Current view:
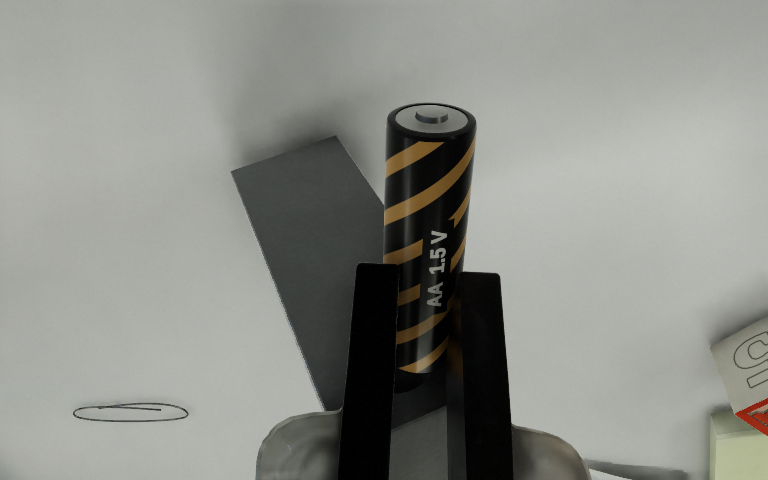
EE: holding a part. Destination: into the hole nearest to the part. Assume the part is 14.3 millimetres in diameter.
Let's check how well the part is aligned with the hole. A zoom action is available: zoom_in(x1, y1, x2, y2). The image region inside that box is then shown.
zoom_in(180, 80, 580, 480)
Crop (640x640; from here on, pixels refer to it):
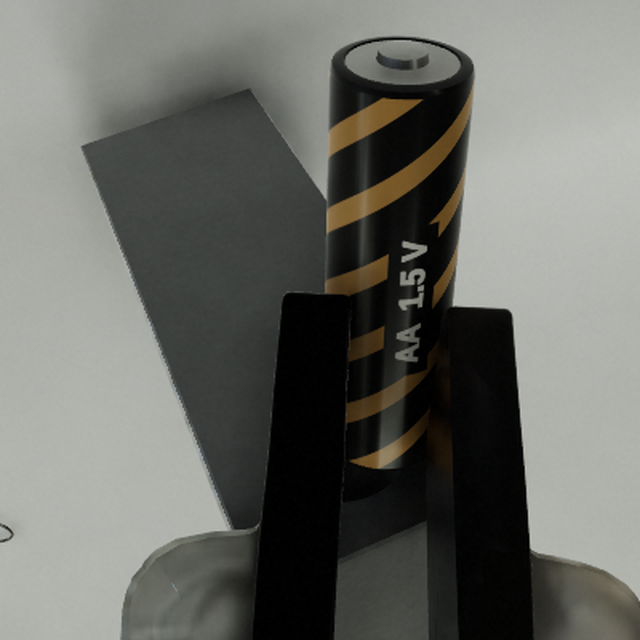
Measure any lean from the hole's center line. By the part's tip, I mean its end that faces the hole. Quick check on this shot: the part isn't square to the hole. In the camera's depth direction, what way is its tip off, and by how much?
Toward the camera, 7°
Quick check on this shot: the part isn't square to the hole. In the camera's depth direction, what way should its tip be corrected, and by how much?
Away from the camera, 7°
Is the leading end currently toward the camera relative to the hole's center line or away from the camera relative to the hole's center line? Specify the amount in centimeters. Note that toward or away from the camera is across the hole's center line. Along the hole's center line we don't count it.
0.12 cm toward
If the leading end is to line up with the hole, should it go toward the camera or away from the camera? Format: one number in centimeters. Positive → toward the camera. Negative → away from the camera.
-0.12
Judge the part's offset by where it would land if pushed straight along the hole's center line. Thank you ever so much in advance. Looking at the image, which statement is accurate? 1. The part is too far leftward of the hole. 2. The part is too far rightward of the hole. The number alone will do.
2
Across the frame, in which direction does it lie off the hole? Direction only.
right
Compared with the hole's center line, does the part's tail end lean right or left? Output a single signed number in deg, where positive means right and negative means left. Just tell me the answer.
10
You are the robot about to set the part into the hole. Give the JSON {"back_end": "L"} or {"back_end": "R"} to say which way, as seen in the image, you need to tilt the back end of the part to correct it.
{"back_end": "L"}
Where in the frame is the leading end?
(381, 432)
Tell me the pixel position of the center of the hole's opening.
(346, 447)
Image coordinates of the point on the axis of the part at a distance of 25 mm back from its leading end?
(390, 263)
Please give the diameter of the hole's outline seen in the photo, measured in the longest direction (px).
129
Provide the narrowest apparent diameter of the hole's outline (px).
102
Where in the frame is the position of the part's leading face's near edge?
(391, 474)
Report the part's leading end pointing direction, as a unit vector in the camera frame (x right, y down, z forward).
[-0.01, 0.84, 0.55]
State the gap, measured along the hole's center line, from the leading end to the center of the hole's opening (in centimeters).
0.31
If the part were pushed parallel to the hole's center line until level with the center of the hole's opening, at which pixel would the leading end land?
(383, 447)
